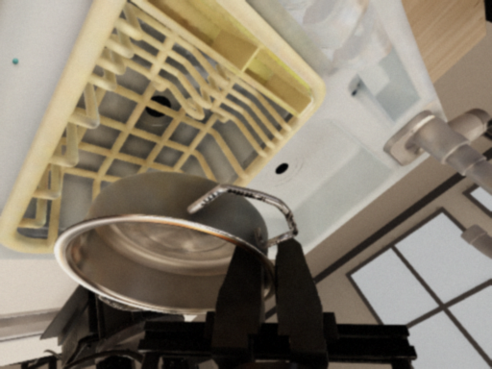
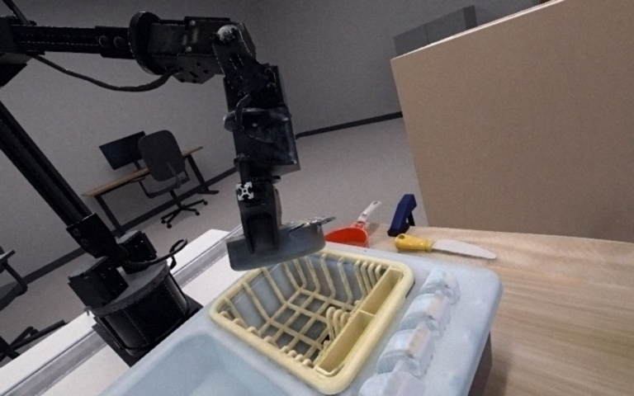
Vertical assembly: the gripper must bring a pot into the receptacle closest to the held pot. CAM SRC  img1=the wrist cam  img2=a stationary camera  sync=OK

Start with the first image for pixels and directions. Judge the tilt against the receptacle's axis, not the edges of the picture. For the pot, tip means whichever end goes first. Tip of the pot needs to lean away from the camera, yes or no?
No
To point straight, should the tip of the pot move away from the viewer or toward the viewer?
toward
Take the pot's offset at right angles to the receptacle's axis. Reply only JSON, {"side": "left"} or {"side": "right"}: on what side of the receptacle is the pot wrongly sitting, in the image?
{"side": "left"}
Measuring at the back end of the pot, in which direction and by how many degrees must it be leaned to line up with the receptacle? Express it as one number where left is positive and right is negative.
-27°
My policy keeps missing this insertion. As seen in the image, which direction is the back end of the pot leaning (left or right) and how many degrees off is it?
Left, 27 degrees
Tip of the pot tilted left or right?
Right
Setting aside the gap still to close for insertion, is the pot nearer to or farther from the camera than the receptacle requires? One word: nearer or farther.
farther
